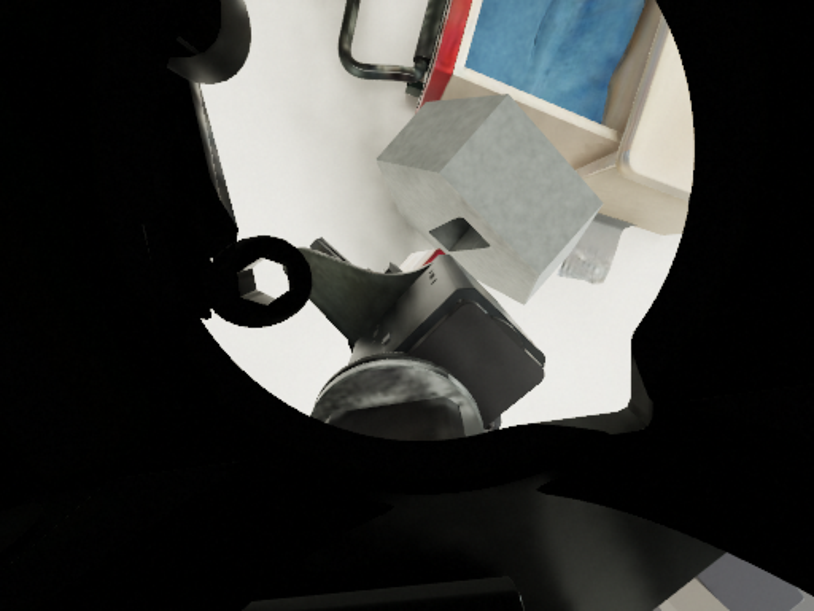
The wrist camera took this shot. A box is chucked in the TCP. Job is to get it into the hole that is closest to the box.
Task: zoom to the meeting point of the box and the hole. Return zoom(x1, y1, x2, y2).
zoom(370, 140, 530, 300)
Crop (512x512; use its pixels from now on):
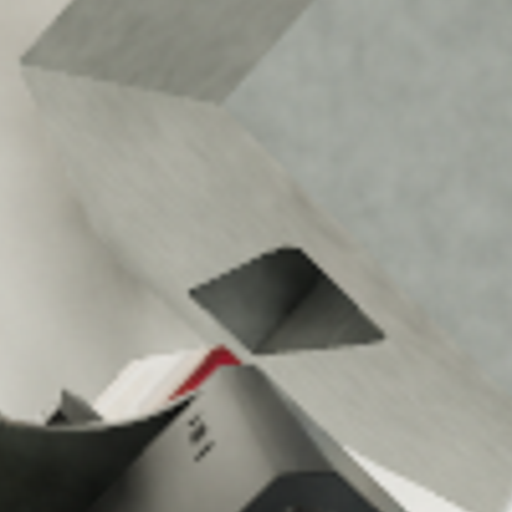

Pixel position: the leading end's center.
(203, 380)

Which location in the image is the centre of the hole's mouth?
(269, 311)

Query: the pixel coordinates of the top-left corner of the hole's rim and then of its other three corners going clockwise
(185, 291), (291, 240), (393, 341), (255, 358)

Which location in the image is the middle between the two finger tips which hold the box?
(106, 510)

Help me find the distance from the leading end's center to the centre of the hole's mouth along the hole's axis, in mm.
19 mm

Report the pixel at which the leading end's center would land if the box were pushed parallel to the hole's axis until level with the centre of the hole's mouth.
(270, 304)

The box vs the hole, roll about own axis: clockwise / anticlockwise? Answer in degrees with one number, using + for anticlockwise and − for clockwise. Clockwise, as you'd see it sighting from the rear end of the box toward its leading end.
-1

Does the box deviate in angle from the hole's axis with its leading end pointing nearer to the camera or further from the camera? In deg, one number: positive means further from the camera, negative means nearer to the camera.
+1

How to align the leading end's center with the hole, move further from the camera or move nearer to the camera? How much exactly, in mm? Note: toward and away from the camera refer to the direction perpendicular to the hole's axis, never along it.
Can't tell exactly from this view: somewhere between 0 mm and 17 mm further. I'd look again from closer, or from another side.
